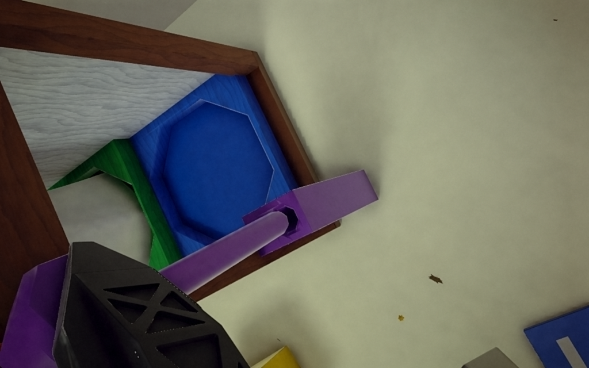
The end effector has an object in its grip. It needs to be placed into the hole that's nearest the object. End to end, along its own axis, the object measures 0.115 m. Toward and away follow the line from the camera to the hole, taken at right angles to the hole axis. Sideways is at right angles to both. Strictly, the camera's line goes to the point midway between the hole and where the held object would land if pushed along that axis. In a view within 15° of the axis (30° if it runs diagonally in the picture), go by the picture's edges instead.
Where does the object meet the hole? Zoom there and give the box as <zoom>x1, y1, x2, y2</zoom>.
<zoom>240, 160, 370, 290</zoom>
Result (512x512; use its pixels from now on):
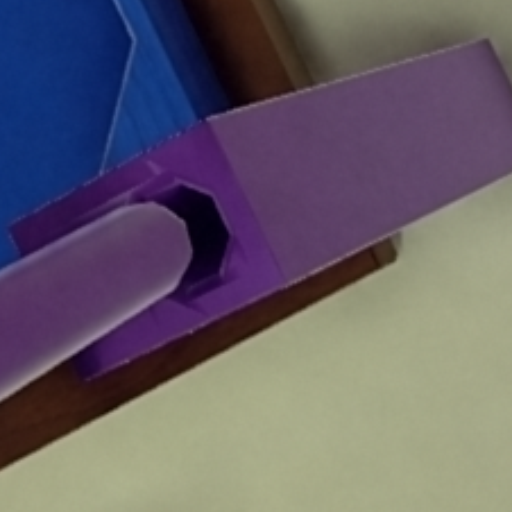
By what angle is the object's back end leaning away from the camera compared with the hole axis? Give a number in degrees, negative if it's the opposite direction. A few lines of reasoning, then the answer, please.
If it were straight, the object would be seen about 31° from end-on
It's seen about 29° from end-on
Its back end leans 31 - 29 = 2° toward the camera, so its leading end points away from the camera
Answer: -2
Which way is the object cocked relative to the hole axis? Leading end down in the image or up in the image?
up
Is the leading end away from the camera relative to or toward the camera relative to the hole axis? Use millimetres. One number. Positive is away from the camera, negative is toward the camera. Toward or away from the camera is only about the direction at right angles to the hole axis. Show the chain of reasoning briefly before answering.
Leading end at (160, 240), hole at (175, 237)
Gap along the axis ≈ 14.3 mm
Pushed straight in, it lands at (223, 215)
Its miss has a component of 52.1 px toward the camera
Scale that way ≈ 7.96 px/mm
Offset = 52.1 / 7.96 = 6.5 mm
Answer: -6.5
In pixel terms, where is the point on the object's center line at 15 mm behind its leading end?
(92, 279)
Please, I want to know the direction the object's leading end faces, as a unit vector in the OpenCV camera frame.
[0.40, -0.18, 0.90]
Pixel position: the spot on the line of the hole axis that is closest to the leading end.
(110, 263)
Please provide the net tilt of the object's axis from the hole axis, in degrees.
5°
